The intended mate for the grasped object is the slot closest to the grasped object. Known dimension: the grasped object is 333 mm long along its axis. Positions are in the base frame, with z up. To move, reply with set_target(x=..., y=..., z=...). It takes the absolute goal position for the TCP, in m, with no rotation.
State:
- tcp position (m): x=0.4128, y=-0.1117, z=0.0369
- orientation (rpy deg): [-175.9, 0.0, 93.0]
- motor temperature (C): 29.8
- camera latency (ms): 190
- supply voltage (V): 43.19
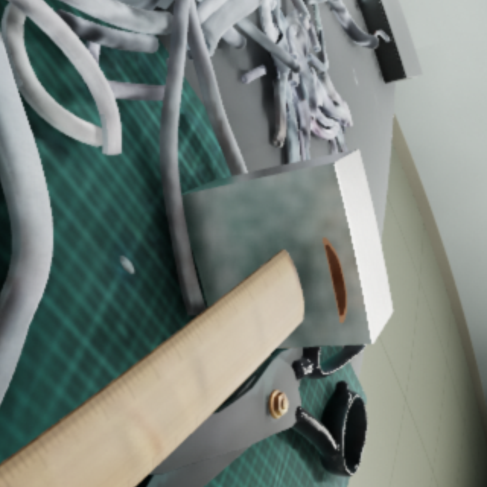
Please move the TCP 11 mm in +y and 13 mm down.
set_target(x=0.4128, y=-0.1007, z=0.0239)
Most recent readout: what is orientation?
[-175.9, 0.0, 93.0]
